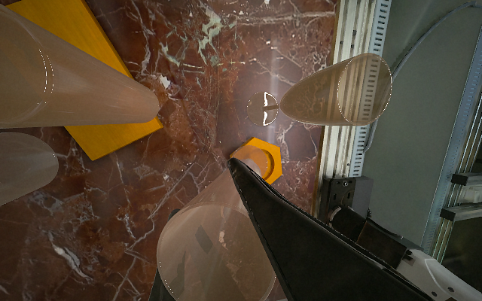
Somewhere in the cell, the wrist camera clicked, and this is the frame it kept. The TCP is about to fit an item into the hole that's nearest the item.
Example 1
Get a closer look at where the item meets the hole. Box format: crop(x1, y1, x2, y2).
crop(140, 1, 440, 301)
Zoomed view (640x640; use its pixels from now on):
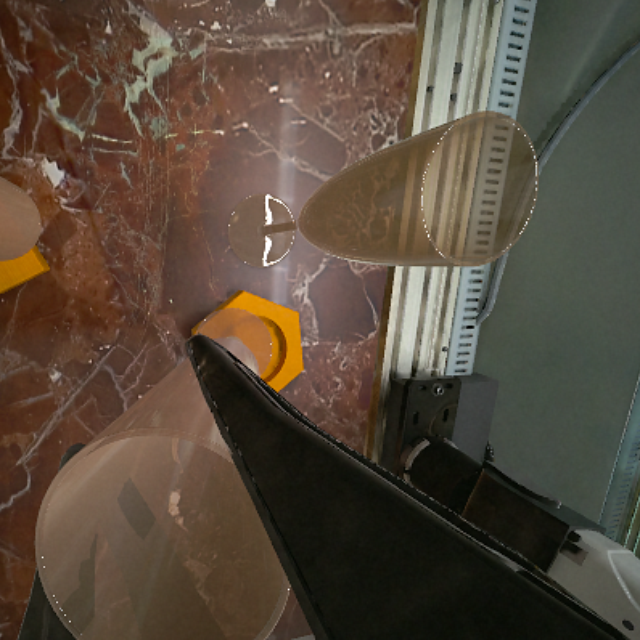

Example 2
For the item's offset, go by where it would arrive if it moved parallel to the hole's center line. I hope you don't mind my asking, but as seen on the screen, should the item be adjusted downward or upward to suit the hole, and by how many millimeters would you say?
Downward, 12.5 mm

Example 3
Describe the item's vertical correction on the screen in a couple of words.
Move it down

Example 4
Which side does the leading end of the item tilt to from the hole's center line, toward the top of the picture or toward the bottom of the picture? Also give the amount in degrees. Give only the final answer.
Down, 8 degrees

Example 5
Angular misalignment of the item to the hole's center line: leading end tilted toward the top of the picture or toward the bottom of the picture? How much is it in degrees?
Down, 8 degrees

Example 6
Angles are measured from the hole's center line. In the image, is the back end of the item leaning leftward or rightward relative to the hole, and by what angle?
Leftward, 19°

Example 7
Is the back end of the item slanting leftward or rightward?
It slants leftward.

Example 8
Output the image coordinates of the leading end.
(232, 347)

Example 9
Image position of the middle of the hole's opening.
(251, 352)

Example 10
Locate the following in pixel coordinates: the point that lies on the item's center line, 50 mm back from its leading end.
(228, 356)

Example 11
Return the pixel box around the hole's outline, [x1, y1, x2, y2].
[214, 315, 287, 388]

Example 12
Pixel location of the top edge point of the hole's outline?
(252, 315)

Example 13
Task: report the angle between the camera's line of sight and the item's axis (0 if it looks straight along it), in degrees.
9 degrees

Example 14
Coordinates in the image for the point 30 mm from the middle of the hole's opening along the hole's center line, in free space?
(263, 362)

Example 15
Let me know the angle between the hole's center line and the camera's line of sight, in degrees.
26 degrees

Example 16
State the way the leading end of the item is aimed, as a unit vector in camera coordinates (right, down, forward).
[0.10, -0.06, 0.99]

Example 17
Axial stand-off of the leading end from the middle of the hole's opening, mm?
Hard to tell at this size: probably 0 to 32 mm. A closer look would settle it.

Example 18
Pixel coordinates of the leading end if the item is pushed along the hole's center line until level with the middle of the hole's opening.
(226, 341)
